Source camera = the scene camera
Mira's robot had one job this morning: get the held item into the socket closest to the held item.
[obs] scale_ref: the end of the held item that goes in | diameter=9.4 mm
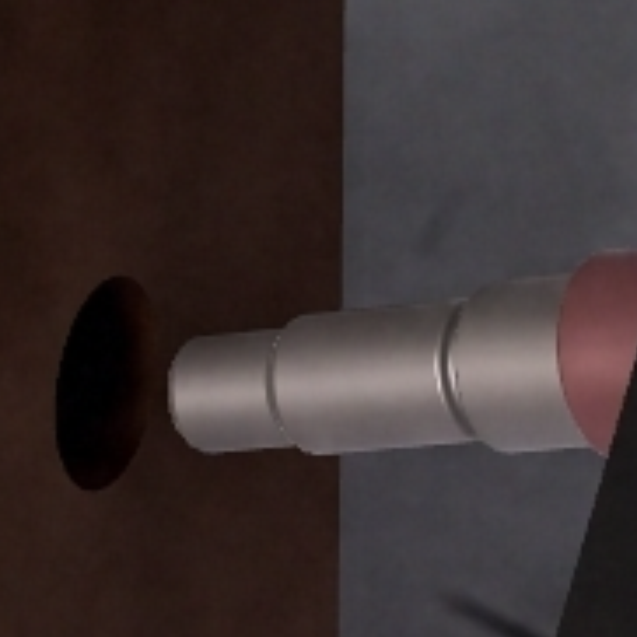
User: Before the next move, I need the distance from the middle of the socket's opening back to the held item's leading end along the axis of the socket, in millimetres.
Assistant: 5 mm
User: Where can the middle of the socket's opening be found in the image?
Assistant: (107, 383)
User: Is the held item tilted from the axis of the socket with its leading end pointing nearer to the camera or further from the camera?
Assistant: Further
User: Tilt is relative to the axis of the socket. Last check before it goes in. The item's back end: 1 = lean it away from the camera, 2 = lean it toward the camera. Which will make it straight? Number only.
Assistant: 1
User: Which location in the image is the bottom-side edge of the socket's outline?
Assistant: (88, 491)
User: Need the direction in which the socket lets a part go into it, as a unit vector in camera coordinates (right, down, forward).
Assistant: [-0.88, -0.17, 0.44]
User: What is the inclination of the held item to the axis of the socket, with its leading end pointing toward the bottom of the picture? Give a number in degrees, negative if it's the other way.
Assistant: 12
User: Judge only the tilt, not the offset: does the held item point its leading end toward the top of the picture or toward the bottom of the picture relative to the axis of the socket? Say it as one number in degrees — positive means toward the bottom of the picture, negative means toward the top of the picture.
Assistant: 12
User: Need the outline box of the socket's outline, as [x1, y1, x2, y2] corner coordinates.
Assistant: [54, 275, 158, 491]
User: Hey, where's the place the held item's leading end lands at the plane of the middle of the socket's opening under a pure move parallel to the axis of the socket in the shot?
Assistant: (124, 383)
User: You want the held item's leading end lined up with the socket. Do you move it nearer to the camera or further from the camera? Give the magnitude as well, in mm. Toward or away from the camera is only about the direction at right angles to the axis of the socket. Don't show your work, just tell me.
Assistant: Nearer, 3 mm
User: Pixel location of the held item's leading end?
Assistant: (194, 395)
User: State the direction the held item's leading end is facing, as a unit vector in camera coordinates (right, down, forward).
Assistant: [-0.81, 0.05, 0.59]
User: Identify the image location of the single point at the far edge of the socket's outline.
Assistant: (155, 391)
